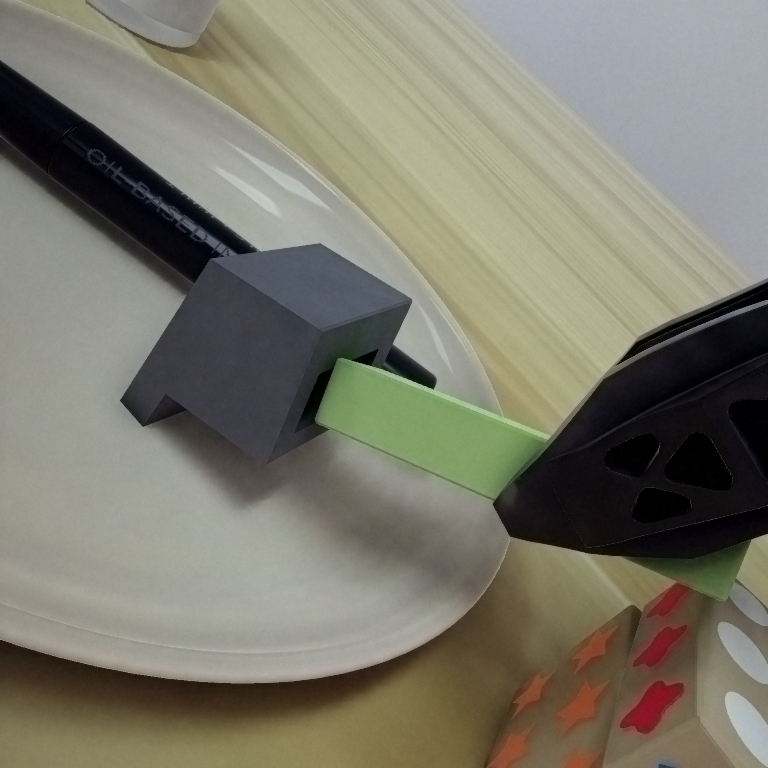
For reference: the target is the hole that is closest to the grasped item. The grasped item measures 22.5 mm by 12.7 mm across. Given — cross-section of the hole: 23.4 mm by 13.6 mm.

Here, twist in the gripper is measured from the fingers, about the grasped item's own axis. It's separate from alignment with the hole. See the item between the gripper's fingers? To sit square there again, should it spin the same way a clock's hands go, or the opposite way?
It should spin the opposite way to a clock's hands, by 18.9°.
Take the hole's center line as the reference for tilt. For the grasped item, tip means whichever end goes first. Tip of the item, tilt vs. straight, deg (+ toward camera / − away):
-6.0°
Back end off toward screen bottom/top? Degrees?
Toward screen top, 10.3°
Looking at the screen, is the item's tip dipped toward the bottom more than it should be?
Yes
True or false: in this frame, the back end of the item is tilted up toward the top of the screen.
True
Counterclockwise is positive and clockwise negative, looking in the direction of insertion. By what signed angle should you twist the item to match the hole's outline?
+19.2°
